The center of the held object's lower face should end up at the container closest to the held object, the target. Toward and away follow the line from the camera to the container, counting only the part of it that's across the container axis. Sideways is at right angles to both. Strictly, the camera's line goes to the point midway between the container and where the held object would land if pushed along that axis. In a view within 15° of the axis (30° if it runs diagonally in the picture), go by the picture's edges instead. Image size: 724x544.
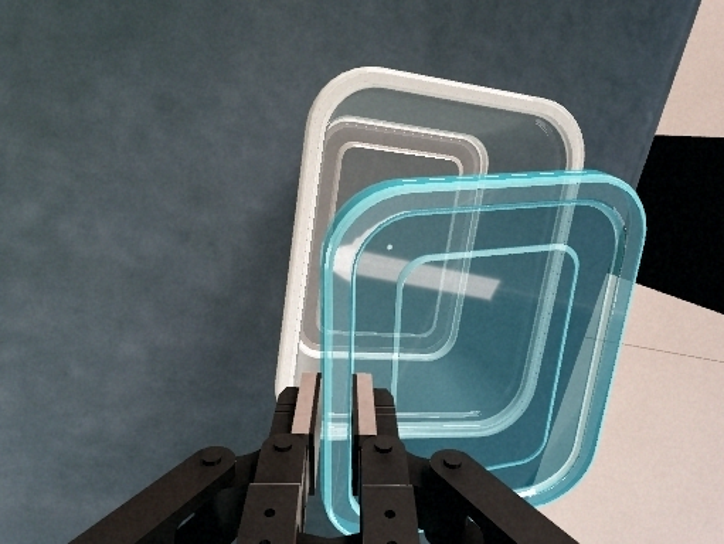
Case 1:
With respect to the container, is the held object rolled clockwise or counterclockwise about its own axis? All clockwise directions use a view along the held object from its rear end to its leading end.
counterclockwise

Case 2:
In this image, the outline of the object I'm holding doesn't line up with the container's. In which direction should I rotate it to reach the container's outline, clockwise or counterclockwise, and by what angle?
Clockwise, 10°.

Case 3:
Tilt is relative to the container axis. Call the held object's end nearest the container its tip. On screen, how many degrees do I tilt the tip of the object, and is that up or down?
8°, down

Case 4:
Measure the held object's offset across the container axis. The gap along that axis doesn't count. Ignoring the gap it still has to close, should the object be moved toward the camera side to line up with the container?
Yes

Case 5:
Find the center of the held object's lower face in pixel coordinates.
[472, 363]

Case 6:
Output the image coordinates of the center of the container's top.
[436, 272]

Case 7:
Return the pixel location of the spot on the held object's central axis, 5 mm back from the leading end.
[478, 370]

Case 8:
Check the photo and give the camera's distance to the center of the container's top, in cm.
23.9 cm

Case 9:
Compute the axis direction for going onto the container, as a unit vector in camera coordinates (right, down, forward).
[-0.30, -0.24, 0.92]

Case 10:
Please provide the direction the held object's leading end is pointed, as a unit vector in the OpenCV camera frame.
[-0.27, -0.39, 0.88]

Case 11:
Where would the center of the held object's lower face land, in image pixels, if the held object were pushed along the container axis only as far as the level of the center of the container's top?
[449, 344]

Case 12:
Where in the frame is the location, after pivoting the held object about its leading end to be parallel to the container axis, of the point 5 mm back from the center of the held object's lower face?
[479, 368]

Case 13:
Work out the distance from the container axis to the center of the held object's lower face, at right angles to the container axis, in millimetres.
31.5 mm
